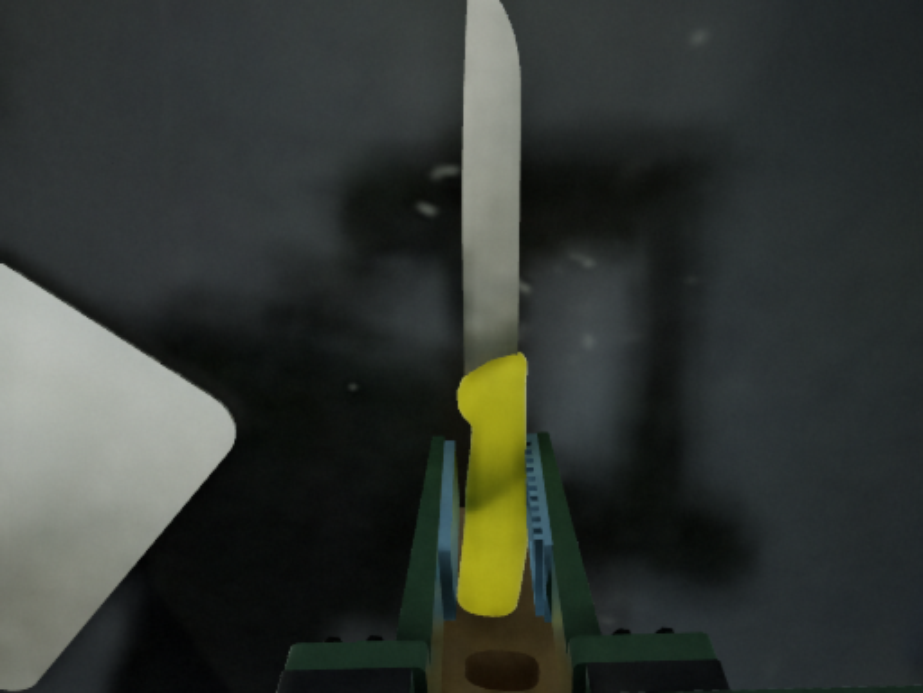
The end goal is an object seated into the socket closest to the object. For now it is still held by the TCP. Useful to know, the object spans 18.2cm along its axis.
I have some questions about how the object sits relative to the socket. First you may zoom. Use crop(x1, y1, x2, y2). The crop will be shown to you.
crop(330, 373, 650, 693)
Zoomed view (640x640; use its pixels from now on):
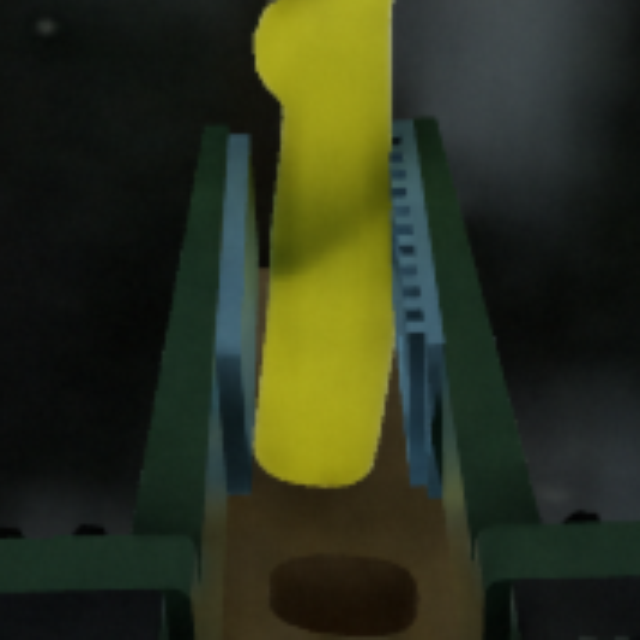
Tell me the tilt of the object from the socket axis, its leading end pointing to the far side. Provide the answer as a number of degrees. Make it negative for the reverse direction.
0
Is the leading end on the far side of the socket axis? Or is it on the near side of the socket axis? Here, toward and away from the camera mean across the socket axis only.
far side
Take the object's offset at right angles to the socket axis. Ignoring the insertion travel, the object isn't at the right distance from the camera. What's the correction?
Bring it closer to the camera.
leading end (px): (317, 475)
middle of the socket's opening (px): (343, 594)
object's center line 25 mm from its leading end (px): (323, 358)
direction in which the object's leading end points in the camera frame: [-0.01, 0.88, 0.47]
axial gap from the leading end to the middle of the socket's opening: 11 mm
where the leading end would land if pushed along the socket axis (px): (315, 523)
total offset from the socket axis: 14 mm
